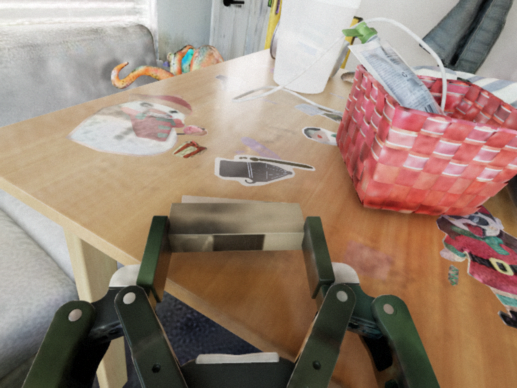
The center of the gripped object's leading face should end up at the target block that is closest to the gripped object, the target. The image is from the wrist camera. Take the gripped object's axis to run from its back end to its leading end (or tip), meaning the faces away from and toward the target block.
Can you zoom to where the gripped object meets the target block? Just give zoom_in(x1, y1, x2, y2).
zoom_in(110, 108, 390, 388)
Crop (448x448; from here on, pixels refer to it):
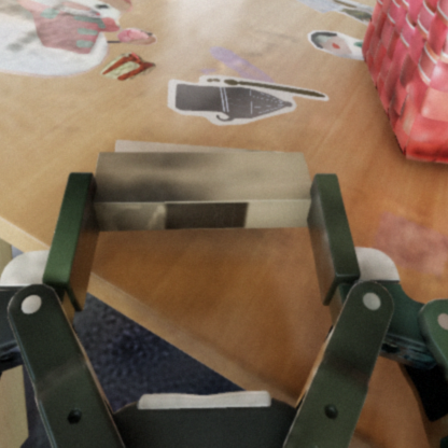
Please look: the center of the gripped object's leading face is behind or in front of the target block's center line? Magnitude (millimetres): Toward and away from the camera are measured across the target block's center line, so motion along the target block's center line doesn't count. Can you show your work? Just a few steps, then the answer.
Leading end at (203, 203), target block at (204, 164)
Gap along the axis ≈ 6.2 mm
Pushed straight on, it lands at (201, 215)
Its miss has a component of 50.4 px toward the viewer
Scale that way ≈ 1.78 px/mm
Offset = 50.4 / 1.78 = 28.3 mm
So: 28.3 mm in front
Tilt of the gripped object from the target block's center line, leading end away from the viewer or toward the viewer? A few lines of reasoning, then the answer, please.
If it were straight, the gripped object would be seen about 43° from end-on
It's seen about 42° from end-on
Its back end leans 43 - 42 = 1° toward the viewer, so its leading end points away from the viewer
So: Away
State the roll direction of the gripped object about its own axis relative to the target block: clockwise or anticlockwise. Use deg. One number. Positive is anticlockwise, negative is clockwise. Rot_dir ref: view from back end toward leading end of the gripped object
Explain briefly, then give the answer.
Across its leading end, its midline runs from (98, 205) to (302, 202)
Matched to the target block, that would run from (98, 204) to (303, 203)
So it's rolled about 1° anticlockwise
So: 1
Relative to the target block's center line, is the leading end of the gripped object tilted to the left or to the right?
Right
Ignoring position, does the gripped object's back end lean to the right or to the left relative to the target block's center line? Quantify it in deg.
5° left
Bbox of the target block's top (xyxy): [108, 138, 295, 190]
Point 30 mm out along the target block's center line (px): (214, 106)
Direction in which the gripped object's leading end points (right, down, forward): [-0.09, 0.76, 0.64]
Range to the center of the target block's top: 19.9 cm
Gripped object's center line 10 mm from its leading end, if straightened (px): (207, 184)
